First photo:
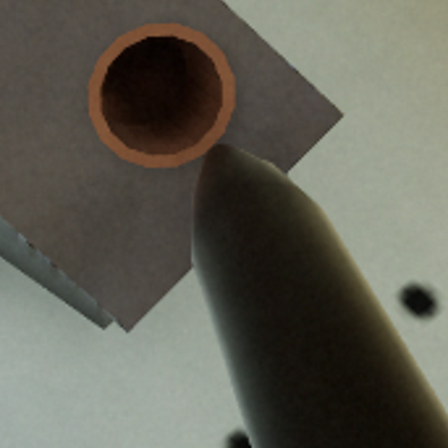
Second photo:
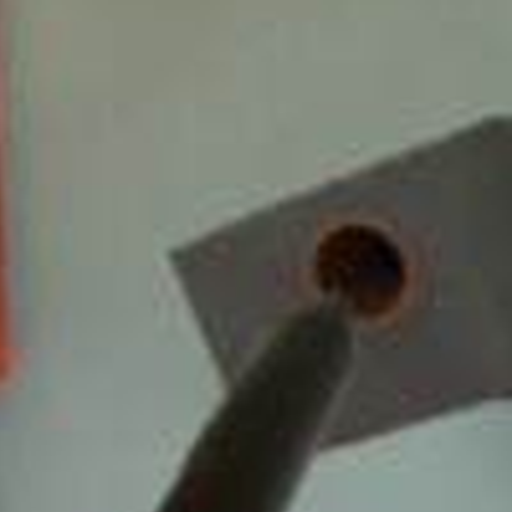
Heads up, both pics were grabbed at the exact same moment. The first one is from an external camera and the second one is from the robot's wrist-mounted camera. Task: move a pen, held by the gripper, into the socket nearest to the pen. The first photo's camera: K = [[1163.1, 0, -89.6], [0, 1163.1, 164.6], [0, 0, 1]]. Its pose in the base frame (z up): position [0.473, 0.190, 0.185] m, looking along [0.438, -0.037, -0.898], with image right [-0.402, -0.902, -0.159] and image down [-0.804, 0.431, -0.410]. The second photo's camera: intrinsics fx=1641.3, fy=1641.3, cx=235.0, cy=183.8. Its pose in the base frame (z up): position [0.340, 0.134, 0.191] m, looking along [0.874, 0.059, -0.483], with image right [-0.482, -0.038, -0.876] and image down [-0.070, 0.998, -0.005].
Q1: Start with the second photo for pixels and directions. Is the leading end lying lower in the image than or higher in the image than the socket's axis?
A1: higher
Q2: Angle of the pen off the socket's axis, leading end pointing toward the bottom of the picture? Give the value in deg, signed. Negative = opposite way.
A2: -5
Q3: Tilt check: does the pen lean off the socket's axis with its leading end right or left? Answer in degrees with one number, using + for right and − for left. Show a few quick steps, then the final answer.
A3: Leading end at [338, 301]
30 mm back along its center line: [279, 405]
If it were straight, that would be at [230, 374]
The difference has a component of 47.7 px right
At about 8.52 px/mm, that's 47.7 / 8.52 = 5.6 mm
Its tail end leans asin(5.6 / 30) = 11° that way, so its leading end points left
So: -11
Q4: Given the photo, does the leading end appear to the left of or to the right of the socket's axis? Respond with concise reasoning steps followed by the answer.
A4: Leading end at [338, 301], socket at [359, 272]
Gap along the axis ≈ 17.7 mm
Pushed straight in, it lands at [390, 267]
Its miss has a component of 31.1 px right
Scale that way ≈ 7.03 px/mm
Offset = 31.1 / 7.03 = 4.4 mm
So: right
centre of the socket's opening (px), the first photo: [161, 96]
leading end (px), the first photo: [221, 159]
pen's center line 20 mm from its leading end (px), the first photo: [267, 257]
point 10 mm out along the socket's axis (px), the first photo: [177, 109]
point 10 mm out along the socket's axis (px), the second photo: [330, 291]
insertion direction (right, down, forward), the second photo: [0.44, -0.20, 0.87]
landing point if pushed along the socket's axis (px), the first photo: [186, 128]
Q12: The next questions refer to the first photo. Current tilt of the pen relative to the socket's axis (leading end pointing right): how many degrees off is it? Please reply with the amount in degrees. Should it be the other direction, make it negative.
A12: 1
